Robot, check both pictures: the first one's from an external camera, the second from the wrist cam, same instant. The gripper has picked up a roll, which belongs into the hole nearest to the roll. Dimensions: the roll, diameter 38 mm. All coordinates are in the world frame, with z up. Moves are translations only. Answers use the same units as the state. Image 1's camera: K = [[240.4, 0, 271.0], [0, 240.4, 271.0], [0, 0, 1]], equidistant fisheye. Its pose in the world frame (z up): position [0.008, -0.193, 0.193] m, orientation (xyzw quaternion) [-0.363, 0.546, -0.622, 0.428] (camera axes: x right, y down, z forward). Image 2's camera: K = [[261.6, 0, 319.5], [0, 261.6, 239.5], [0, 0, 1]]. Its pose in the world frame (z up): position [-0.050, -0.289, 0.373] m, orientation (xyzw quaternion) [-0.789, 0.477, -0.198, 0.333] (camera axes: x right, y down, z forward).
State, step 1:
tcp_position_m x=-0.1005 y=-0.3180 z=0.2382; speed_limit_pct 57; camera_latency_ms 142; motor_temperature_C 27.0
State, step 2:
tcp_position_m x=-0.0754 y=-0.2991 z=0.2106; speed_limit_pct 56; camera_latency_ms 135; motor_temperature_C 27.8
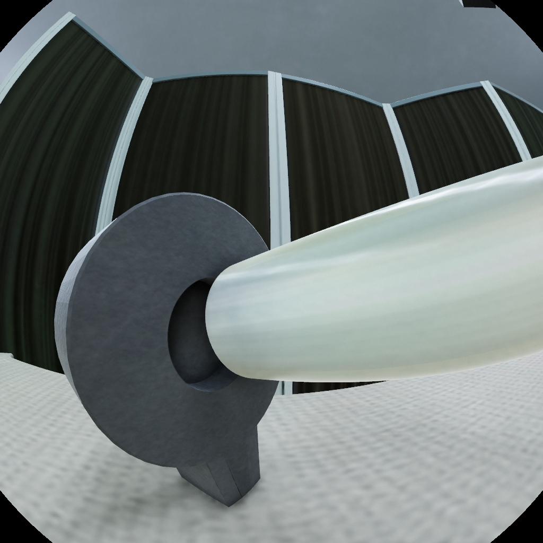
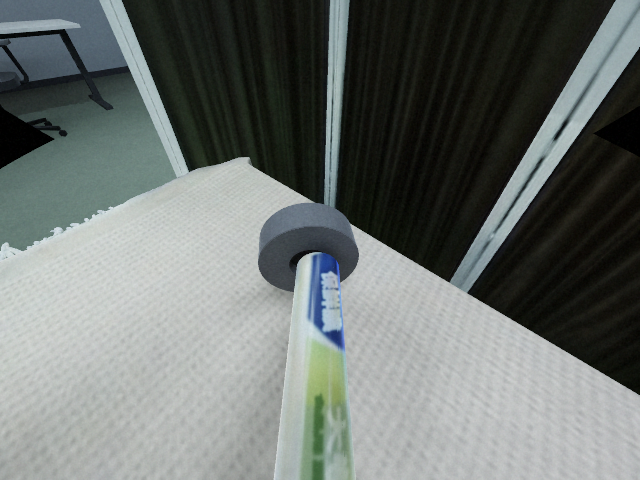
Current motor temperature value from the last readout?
27.8 C

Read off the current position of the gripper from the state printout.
x=-0.0754 y=-0.2991 z=0.2106
